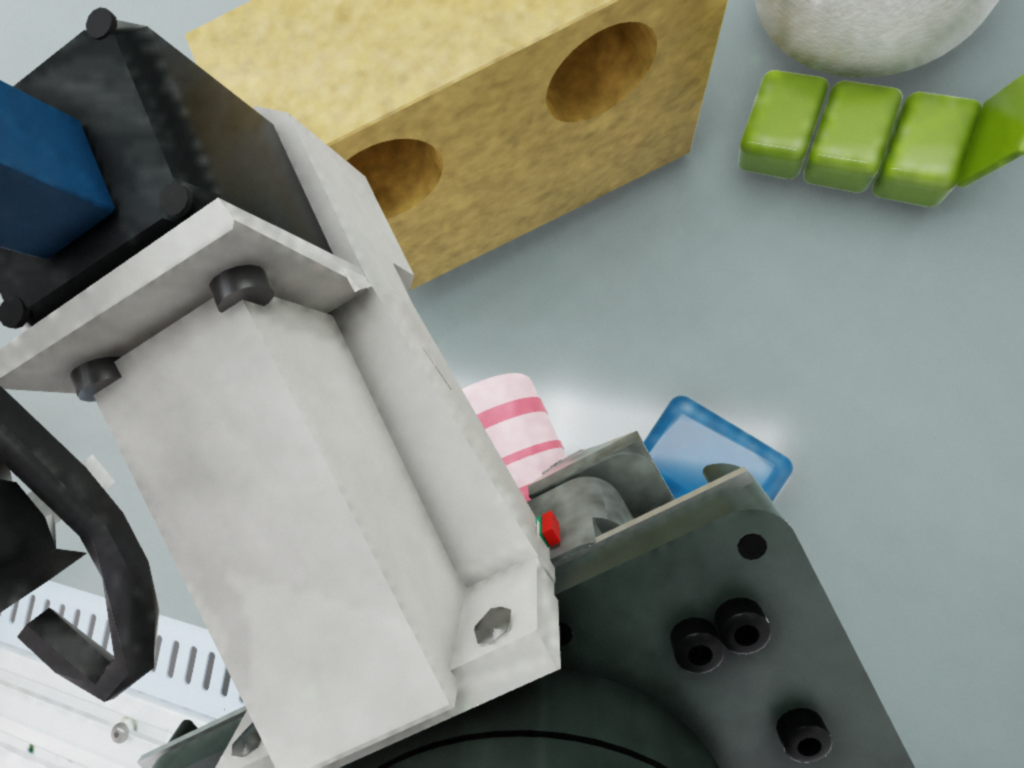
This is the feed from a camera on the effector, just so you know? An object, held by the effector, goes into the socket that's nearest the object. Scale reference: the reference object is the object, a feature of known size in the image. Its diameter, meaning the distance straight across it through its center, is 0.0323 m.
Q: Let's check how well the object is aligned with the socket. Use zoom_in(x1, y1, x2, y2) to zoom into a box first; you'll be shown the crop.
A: zoom_in(220, 50, 760, 590)
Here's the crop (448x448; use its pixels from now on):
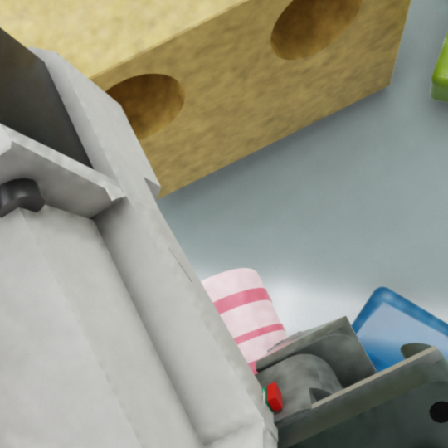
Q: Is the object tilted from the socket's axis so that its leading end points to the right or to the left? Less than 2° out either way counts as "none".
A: none
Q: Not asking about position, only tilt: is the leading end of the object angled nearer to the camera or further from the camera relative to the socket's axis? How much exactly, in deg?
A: Further, 0.9°
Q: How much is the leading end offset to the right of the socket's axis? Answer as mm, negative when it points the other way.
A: -1.7
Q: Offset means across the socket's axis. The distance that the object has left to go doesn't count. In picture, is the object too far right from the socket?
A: No
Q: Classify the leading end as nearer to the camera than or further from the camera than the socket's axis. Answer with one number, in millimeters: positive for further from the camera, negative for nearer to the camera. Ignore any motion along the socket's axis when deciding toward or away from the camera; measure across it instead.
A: 1.7
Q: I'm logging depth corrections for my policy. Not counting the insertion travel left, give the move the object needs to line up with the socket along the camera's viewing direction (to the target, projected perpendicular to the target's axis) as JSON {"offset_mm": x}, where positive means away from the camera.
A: {"offset_mm": -1.7}
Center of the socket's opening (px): (138, 110)
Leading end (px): (213, 287)
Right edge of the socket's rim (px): (184, 90)
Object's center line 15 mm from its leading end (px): (230, 326)
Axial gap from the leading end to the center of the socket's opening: 74.7 mm
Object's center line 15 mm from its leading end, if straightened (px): (231, 326)
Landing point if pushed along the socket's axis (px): (135, 114)
